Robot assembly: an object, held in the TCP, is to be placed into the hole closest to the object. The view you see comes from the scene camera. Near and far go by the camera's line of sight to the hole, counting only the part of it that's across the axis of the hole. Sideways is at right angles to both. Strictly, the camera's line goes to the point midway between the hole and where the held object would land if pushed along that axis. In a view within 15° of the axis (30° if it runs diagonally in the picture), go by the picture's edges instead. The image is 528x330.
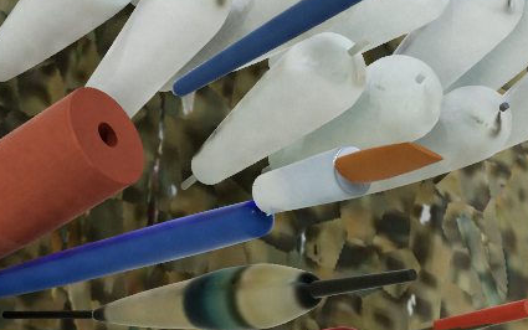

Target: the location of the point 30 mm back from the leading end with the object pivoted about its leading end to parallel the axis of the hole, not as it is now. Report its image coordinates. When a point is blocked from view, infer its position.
[304, 10]
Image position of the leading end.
[174, 91]
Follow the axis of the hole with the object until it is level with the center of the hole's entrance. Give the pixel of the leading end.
[101, 137]
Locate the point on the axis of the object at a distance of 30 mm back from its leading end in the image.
[299, 16]
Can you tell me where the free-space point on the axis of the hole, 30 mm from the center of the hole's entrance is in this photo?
[228, 59]
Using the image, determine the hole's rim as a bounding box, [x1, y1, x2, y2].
[98, 122, 117, 147]
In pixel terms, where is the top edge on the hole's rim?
[100, 122]
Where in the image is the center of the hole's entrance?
[107, 134]
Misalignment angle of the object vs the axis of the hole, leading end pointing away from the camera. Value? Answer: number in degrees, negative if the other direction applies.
5
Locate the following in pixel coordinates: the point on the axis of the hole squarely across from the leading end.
[180, 89]
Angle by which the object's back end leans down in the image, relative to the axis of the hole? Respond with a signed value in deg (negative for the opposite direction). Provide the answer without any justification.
1
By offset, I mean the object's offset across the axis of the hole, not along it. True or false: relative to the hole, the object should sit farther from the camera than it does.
True
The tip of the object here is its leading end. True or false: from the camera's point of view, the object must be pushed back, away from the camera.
True
